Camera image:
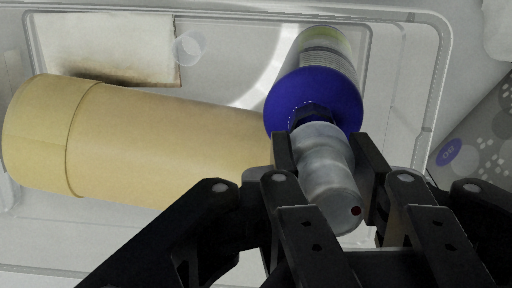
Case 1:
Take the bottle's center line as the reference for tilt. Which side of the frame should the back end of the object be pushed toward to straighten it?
Left
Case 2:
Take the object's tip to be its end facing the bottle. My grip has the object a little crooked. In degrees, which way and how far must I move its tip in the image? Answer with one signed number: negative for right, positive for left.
-7°
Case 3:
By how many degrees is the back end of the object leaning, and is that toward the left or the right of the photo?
7°, toward the right.
